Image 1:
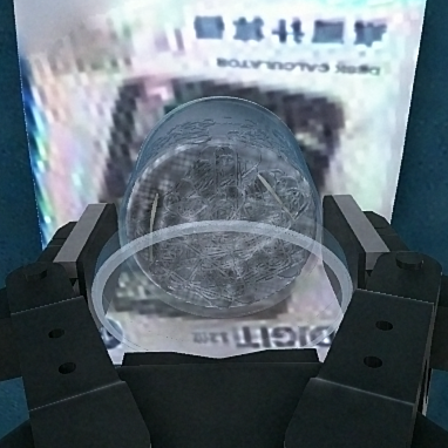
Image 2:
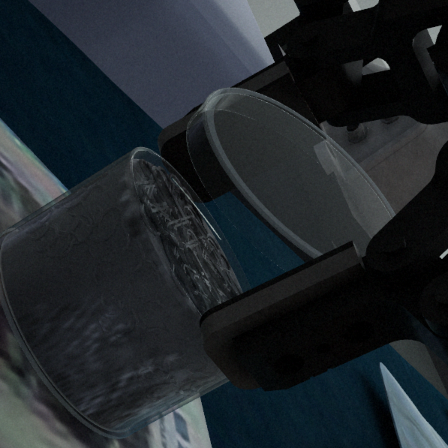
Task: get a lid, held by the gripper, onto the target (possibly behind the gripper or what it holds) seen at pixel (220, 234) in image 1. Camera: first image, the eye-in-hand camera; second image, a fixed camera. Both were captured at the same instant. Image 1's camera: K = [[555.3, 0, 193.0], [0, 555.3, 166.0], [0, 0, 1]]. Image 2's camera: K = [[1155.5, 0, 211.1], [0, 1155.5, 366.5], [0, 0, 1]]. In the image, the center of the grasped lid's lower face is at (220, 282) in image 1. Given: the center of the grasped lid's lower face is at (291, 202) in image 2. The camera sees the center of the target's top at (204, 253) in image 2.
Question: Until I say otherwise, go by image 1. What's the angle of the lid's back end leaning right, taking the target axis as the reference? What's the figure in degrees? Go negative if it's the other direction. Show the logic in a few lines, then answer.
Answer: Leading end at (220, 282)
10 mm back along its center line: (221, 319)
If it were straight, that would be at (220, 307)
The difference has a component of 0.8 px right
At about 4.47 px/mm, that's 0.8 / 4.47 = 0.2 mm
Its back end leans asin(0.2 / 10) = 1° that way, so its leading end points left
Answer: 1

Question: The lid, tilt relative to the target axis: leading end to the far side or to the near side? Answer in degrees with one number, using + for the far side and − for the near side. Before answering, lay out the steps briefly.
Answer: If it were straight, the lid would be seen about 34° from end-on
It's seen about 55° from end-on
Its back end leans 55 - 34 = 21° to the far side, so its leading end points to the near side
Answer: -21
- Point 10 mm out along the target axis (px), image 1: (220, 252)
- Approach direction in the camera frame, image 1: [0.04, -0.38, 0.92]
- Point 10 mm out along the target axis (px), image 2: (240, 232)
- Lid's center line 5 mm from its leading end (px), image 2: (305, 187)
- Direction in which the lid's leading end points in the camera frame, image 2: [-0.59, 0.61, 0.53]
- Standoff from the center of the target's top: 23.7 mm
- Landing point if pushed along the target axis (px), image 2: (204, 253)
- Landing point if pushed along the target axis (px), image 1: (220, 233)

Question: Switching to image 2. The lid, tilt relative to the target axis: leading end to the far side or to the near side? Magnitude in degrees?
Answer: Far side, 15°

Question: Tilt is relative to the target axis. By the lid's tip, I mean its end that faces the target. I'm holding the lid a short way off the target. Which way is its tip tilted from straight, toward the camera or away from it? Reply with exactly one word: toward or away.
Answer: away
